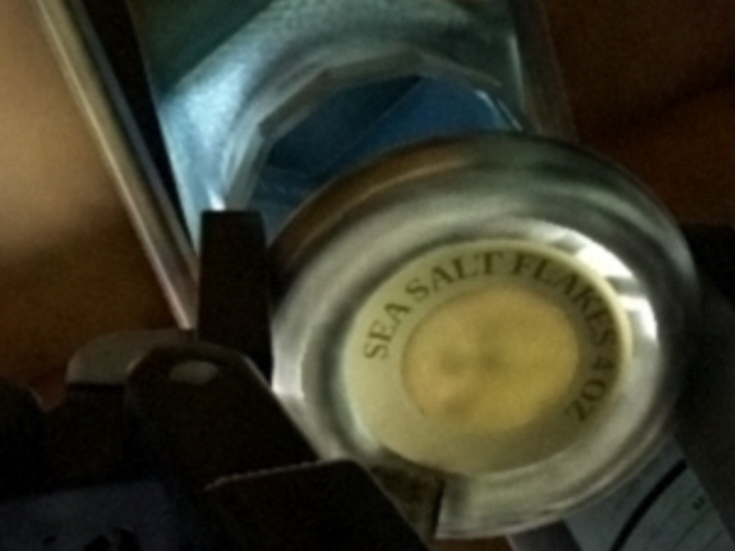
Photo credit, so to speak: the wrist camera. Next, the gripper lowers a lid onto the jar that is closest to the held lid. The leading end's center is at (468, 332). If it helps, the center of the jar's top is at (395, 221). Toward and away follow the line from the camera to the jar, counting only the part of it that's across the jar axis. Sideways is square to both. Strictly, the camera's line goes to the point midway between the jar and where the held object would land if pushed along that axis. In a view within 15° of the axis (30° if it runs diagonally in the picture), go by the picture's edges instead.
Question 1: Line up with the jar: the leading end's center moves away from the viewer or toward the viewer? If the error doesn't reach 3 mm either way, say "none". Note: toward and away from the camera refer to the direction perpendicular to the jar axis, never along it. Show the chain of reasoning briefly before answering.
Leading end at (468, 332), jar at (395, 221)
Gap along the axis ≈ 27.4 mm
Pushed straight on, it lands at (398, 221)
Its miss has a component of 2.1 px away from the viewer
Scale that way ≈ 6.68 px/mm
Offset = 2.1 / 6.68 = 0.3 mm
=> none
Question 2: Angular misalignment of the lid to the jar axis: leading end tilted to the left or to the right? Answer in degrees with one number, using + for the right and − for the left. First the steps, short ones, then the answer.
Leading end at (468, 332)
10 mm back along its center line: (483, 384)
If it were straight, that would be at (498, 381)
The difference has a component of 14.7 px to the left
At about 9.57 px/mm, that's 14.7 / 9.57 = 1.5 mm
Its rear end leans asin(1.5 / 10) = 9° that way, so its leading end points to the right
=> 9
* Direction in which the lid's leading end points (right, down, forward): [-0.02, -0.50, 0.87]
